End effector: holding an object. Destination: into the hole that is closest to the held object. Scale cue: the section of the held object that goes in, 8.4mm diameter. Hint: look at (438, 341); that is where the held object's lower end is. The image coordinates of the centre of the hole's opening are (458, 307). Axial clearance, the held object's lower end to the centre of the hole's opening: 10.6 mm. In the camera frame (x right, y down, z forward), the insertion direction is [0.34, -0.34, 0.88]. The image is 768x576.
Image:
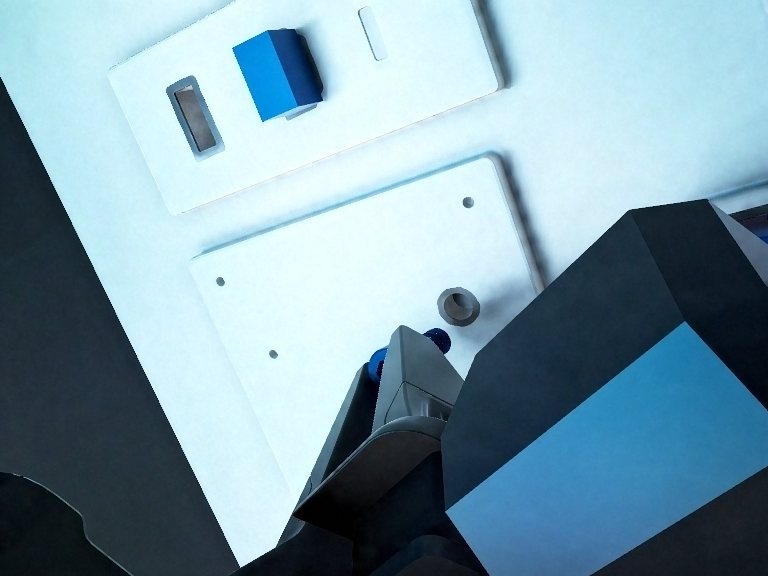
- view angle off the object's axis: 32°
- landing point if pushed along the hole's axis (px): (448, 326)
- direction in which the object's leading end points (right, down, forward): [0.52, -0.21, 0.83]
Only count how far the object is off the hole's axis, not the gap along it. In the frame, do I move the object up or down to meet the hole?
up
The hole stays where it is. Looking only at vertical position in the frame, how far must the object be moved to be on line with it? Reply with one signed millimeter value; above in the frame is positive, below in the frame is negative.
+6.9 mm
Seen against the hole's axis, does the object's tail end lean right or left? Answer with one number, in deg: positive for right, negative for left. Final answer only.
-12
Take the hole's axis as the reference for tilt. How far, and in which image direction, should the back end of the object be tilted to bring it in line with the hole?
12° to the right
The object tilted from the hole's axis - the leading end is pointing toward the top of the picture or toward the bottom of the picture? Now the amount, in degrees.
down, 6°
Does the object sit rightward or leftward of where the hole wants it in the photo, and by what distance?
Leftward, 2.9 mm
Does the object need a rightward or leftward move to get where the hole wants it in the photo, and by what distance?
Rightward, 2.9 mm
